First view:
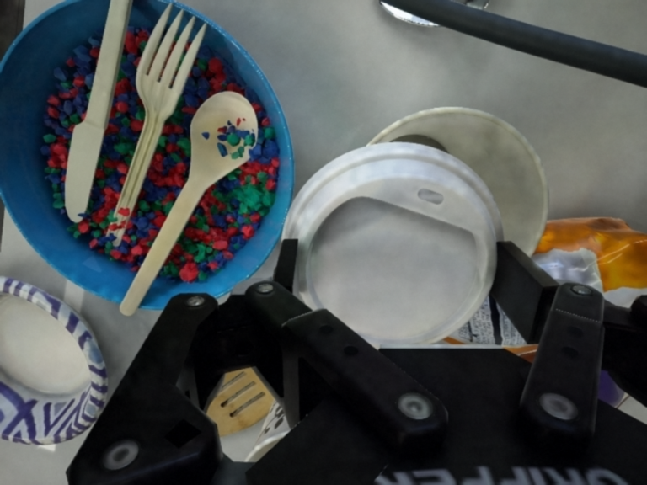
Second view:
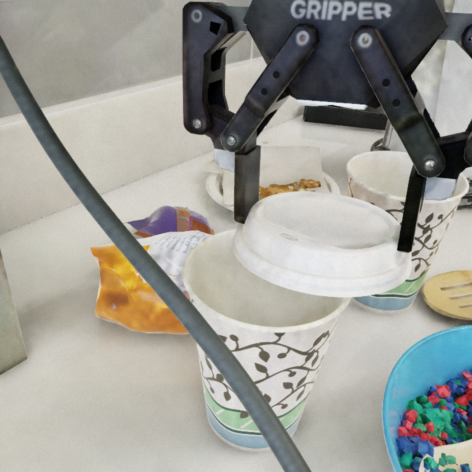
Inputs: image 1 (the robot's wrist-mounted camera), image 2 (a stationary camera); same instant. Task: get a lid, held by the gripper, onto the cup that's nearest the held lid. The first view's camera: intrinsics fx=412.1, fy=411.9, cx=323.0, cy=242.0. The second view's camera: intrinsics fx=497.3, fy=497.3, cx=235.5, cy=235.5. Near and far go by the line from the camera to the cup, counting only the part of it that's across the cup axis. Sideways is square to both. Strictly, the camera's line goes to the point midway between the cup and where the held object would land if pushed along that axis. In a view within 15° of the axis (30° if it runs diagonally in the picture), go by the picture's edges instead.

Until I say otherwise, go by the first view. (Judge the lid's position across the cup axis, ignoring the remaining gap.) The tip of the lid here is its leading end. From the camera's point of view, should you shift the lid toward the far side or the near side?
The near side
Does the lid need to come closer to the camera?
Yes.
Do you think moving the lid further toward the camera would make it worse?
No
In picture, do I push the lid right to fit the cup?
Yes
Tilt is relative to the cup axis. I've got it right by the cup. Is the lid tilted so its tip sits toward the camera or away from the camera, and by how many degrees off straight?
Tip toward the camera, 6°
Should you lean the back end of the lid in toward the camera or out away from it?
toward
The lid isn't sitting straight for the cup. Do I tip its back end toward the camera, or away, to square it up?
Toward
